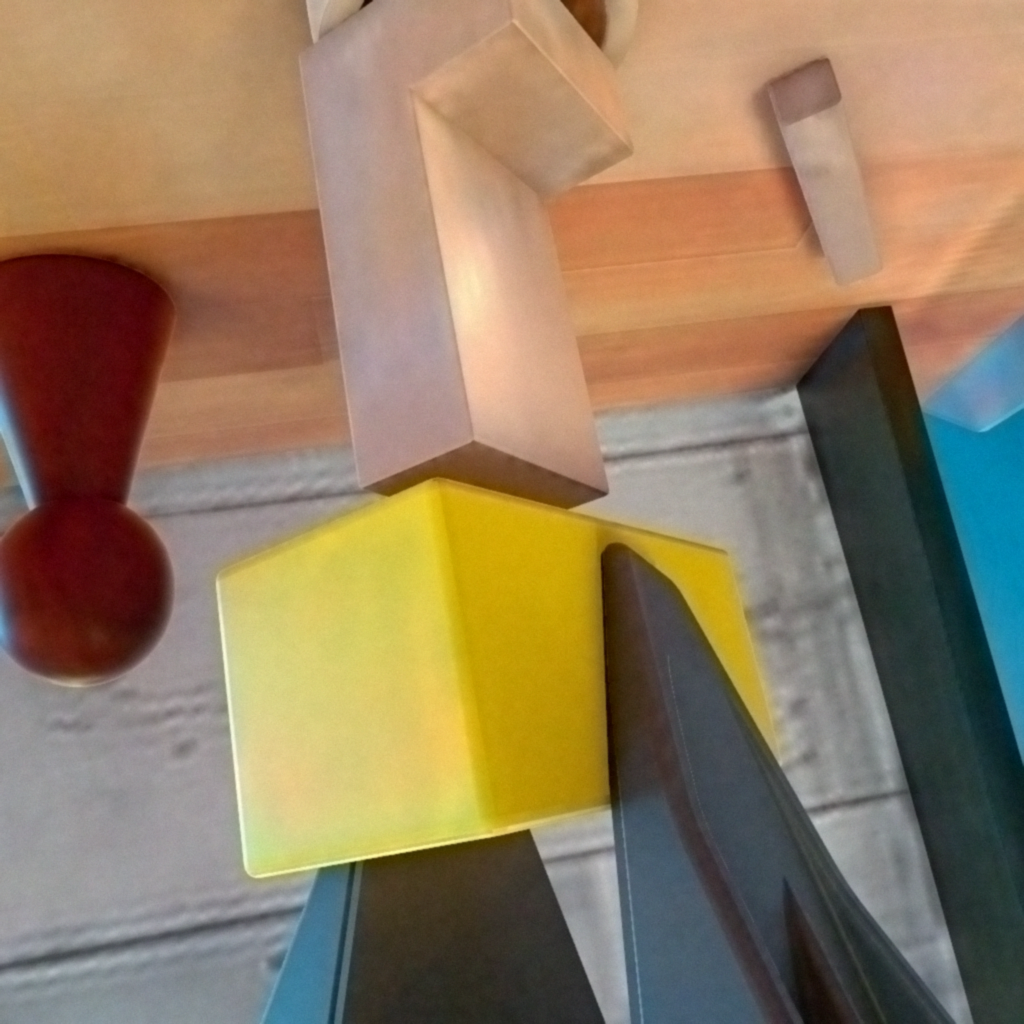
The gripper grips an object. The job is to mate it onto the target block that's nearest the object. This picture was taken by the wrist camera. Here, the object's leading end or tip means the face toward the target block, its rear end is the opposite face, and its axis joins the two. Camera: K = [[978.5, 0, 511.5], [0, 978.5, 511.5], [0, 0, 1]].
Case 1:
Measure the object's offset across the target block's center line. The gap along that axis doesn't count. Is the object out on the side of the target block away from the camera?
Yes

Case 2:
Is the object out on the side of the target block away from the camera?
Yes
